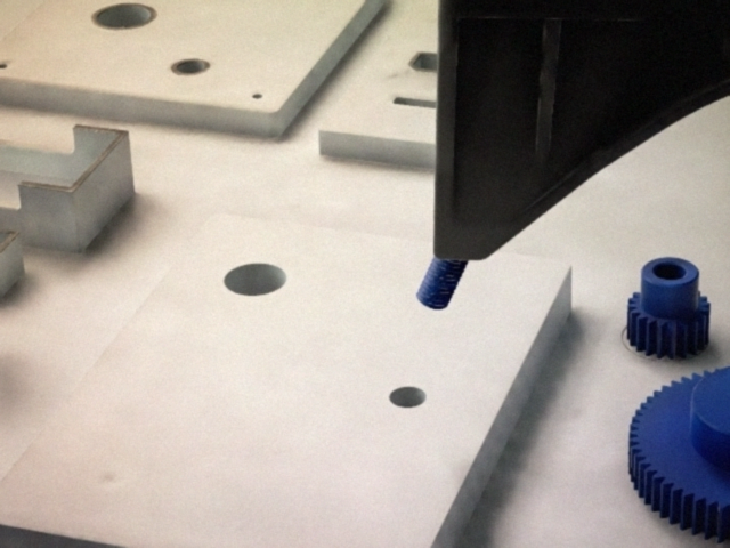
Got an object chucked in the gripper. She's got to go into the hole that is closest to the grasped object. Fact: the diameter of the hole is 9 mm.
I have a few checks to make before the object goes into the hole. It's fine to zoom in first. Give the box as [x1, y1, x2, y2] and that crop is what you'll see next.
[320, 220, 550, 450]
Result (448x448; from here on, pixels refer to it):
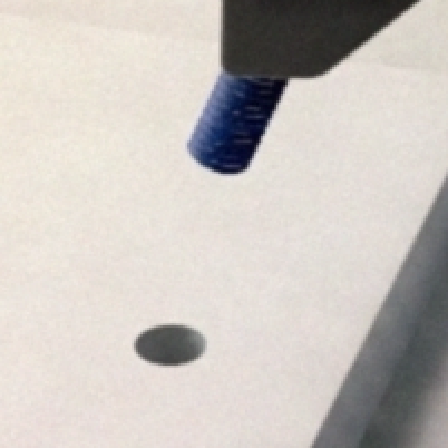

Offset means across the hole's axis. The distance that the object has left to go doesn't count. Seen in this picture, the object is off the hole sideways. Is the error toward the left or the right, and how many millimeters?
Toward the right, 6.6 mm

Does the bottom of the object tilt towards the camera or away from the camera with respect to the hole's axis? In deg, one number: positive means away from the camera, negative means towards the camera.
2

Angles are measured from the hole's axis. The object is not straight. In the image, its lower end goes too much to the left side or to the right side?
left
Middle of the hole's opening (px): (170, 344)
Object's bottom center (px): (217, 156)
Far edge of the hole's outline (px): (170, 324)
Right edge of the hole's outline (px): (206, 343)
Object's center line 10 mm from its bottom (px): (247, 92)
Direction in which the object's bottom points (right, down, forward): [-0.35, 0.78, 0.52]
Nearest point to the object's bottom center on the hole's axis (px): (164, 155)
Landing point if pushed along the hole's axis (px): (222, 345)
